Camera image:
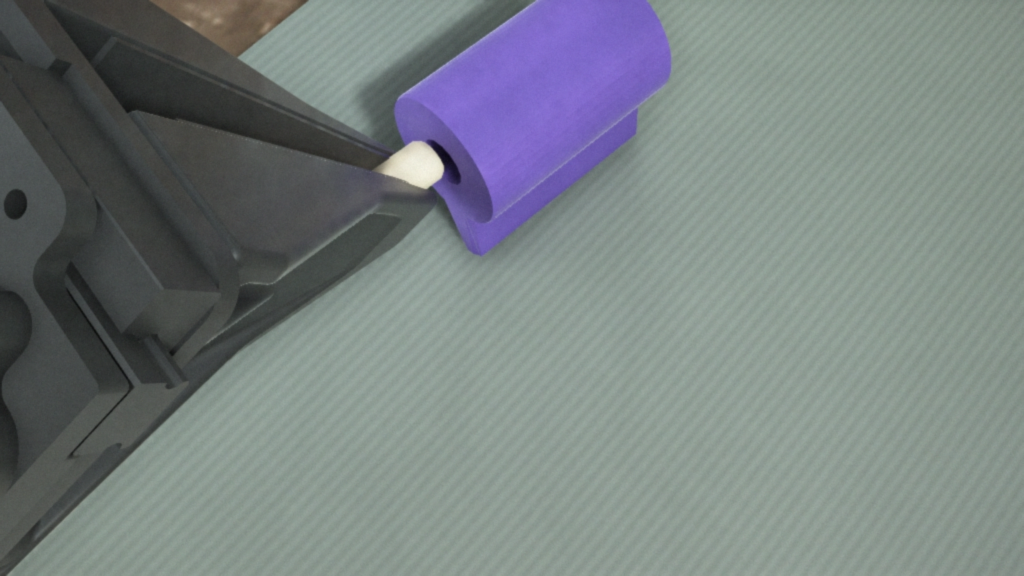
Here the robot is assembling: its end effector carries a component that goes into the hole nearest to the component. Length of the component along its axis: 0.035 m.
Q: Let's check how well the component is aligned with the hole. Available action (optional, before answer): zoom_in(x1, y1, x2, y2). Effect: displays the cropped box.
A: zoom_in(370, 100, 490, 220)
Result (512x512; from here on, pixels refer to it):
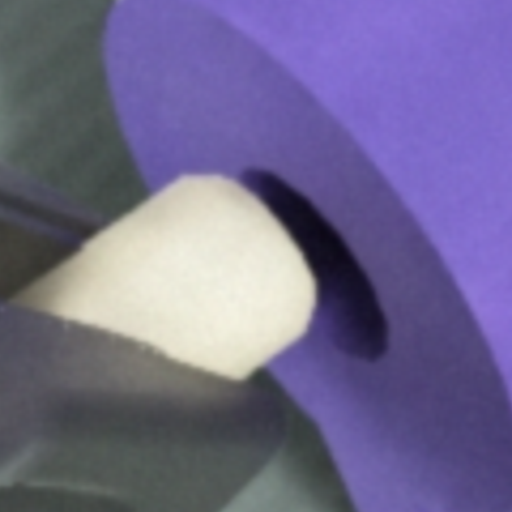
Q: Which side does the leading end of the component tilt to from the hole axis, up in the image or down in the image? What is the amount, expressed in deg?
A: Down, 0.8 deg
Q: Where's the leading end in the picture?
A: (271, 238)
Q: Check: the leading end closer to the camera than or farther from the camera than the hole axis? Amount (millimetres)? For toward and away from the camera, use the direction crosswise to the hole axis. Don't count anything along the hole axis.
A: Farther, 0.2 mm
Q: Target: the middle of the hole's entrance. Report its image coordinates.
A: (310, 265)
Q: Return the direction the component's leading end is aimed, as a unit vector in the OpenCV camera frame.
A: [0.75, -0.59, 0.30]
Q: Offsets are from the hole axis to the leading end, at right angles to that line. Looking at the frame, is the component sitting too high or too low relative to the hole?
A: Too high
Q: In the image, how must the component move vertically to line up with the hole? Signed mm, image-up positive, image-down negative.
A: -1.8 mm
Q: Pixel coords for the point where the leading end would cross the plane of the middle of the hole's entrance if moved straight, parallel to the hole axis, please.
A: (282, 229)
